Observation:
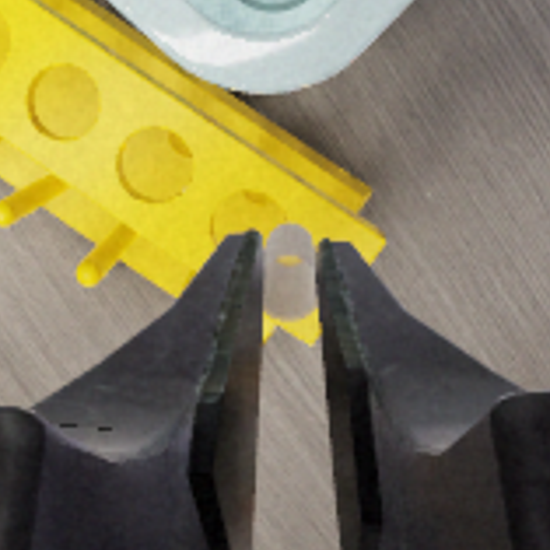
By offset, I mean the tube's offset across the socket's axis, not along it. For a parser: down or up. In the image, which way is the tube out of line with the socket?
up
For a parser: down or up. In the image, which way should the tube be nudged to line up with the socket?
down
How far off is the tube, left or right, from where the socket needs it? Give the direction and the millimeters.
12.0 mm right
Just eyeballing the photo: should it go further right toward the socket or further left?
It should go further left.
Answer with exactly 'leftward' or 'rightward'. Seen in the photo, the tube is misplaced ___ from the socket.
rightward
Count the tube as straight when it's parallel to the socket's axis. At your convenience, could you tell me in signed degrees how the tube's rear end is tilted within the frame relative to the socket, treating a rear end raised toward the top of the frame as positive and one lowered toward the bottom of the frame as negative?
+7.6°
